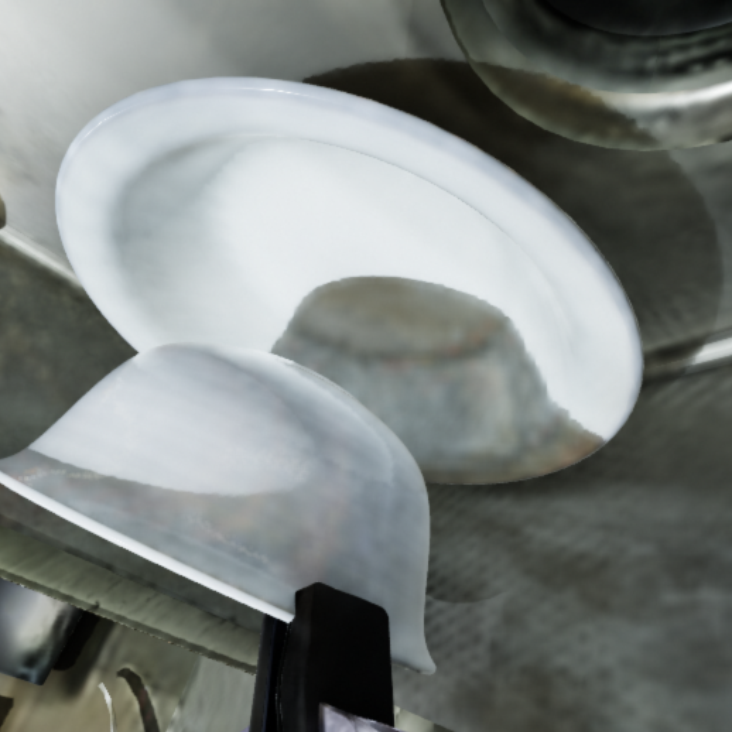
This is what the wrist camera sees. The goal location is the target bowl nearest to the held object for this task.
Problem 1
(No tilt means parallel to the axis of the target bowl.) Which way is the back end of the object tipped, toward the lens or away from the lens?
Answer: Away from the lens
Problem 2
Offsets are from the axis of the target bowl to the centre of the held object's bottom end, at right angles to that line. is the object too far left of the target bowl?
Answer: yes
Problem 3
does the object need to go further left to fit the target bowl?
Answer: no
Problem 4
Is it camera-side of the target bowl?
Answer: No.
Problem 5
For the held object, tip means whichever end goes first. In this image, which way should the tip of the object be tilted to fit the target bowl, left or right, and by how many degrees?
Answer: Left, 2 degrees
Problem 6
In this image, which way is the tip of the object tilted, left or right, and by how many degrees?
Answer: Right, 2 degrees
